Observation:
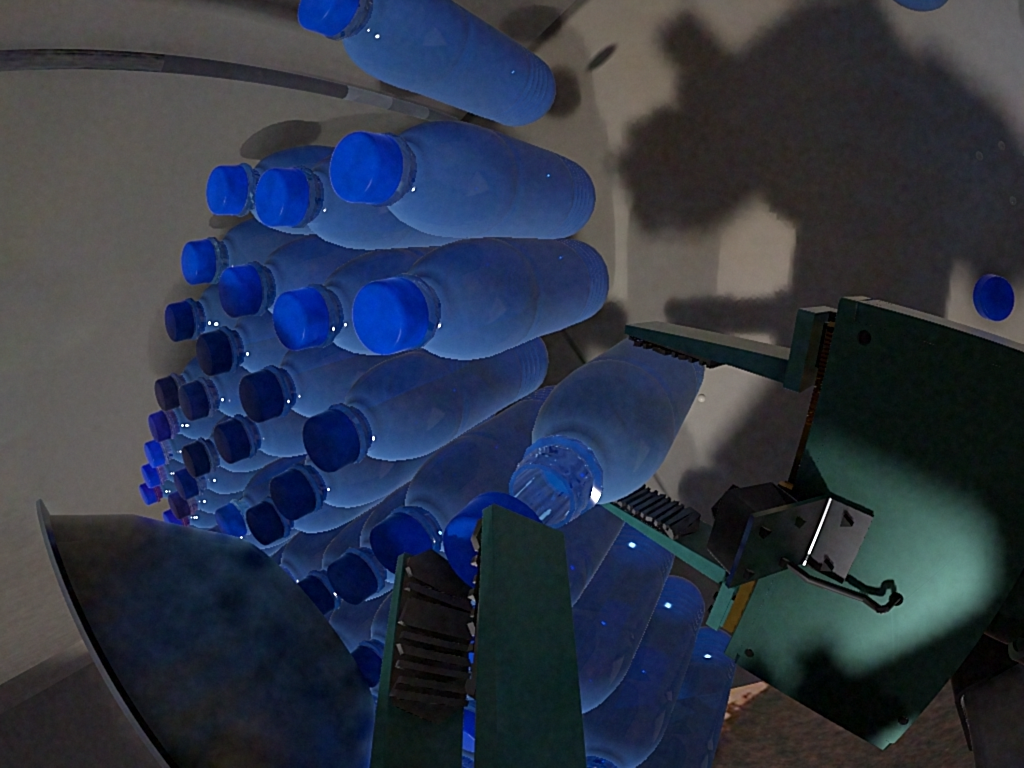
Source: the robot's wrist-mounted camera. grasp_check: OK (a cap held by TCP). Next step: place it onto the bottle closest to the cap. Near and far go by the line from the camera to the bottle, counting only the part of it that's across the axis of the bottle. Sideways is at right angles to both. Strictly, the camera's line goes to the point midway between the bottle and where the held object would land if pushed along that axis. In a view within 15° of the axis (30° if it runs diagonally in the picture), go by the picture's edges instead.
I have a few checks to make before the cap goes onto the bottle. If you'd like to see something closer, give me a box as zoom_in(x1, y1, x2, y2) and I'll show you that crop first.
zoom_in(470, 430, 640, 600)
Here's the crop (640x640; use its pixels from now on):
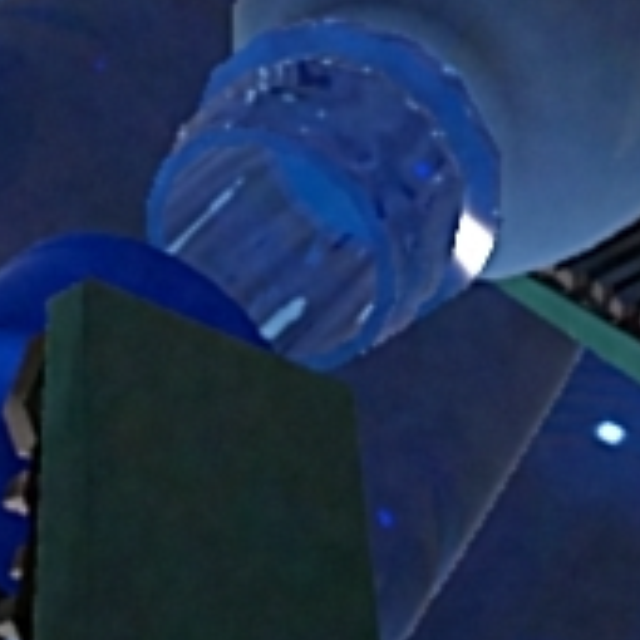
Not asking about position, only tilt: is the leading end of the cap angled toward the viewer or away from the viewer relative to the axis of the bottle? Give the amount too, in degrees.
Toward, 1°
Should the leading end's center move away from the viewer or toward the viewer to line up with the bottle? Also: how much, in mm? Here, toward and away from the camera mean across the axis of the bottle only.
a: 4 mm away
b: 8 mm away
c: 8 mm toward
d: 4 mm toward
d
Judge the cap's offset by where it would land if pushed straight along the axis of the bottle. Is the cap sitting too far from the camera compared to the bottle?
Yes
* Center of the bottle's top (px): (266, 252)
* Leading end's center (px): (135, 394)
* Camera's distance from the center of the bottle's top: 15.8 cm
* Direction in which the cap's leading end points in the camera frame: [0.49, -0.27, 0.83]
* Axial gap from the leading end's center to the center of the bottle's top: 20 mm
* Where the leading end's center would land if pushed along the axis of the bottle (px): (249, 279)
